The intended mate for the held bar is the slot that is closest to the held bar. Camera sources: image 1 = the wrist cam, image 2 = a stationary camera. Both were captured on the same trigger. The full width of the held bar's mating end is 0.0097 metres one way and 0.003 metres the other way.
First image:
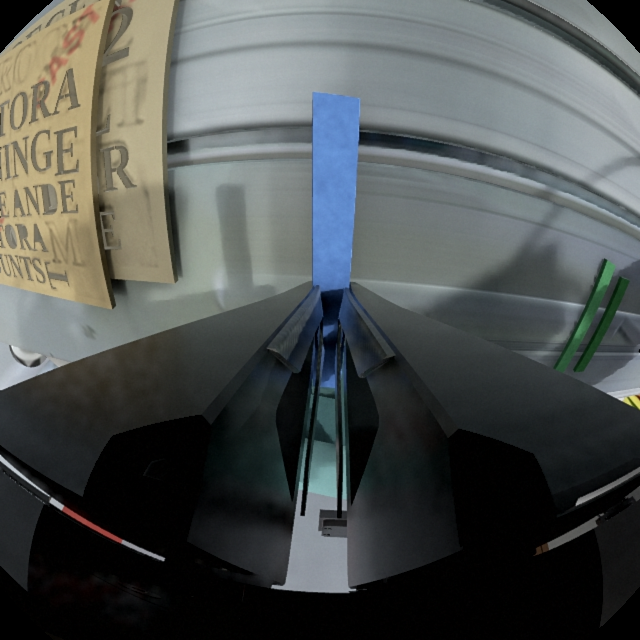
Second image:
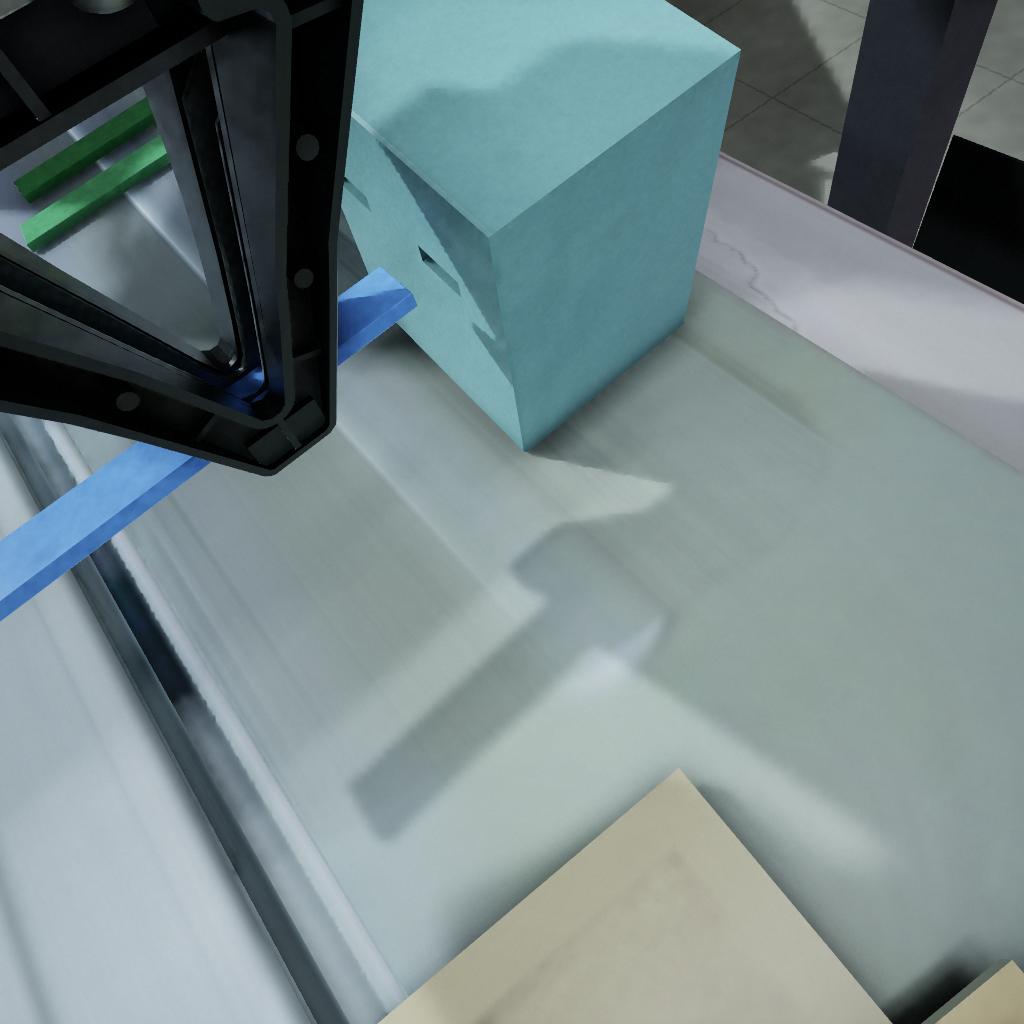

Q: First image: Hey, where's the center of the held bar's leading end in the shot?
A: [326, 384]

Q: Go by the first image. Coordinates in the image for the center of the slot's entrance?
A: [324, 393]

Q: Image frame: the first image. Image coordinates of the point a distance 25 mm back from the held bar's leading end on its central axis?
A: [329, 326]

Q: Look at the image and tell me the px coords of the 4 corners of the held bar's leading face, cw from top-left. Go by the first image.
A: [313, 380], [340, 381], [340, 388], [312, 387]

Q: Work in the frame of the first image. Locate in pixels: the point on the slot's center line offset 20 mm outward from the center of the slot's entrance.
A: [327, 352]

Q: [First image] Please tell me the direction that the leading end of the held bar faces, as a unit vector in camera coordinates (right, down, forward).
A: [-0.02, 0.82, 0.57]

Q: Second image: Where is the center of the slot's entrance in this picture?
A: [439, 271]

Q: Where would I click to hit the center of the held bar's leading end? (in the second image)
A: [399, 285]

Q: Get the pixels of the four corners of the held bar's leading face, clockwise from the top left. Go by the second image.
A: [380, 265], [413, 292], [419, 306], [386, 279]

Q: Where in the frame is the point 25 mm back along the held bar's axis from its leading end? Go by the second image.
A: [271, 378]

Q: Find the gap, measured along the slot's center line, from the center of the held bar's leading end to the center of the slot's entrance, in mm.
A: 7.2

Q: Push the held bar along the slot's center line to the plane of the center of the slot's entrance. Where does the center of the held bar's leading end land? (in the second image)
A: [434, 259]

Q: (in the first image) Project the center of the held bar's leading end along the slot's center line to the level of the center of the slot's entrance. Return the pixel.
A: [325, 397]

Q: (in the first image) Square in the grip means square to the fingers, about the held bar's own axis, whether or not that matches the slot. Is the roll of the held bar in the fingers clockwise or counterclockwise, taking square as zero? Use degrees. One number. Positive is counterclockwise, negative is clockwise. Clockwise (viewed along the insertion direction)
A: 0

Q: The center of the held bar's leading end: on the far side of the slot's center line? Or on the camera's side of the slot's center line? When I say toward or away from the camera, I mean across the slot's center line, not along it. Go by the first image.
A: Camera's side

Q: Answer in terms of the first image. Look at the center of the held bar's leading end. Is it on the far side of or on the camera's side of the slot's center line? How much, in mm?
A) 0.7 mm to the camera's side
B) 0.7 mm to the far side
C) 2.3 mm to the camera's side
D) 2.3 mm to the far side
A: C

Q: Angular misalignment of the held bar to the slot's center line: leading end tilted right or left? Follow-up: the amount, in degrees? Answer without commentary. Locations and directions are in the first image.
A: 1° right

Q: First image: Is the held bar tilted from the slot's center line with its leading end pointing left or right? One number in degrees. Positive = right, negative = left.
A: 1

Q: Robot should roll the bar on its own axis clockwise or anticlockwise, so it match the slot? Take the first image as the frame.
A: clockwise

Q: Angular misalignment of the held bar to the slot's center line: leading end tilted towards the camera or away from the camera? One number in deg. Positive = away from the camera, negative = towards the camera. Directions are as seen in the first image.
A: 1

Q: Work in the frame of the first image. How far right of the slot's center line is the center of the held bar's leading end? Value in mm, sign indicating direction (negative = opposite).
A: 0.4

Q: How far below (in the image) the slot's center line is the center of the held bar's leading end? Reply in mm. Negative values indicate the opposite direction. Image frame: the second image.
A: -2.0

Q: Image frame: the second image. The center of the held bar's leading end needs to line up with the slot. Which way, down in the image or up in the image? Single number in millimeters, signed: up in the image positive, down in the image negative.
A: -2.0

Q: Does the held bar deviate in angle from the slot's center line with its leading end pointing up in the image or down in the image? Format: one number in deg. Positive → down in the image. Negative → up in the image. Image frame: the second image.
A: 0
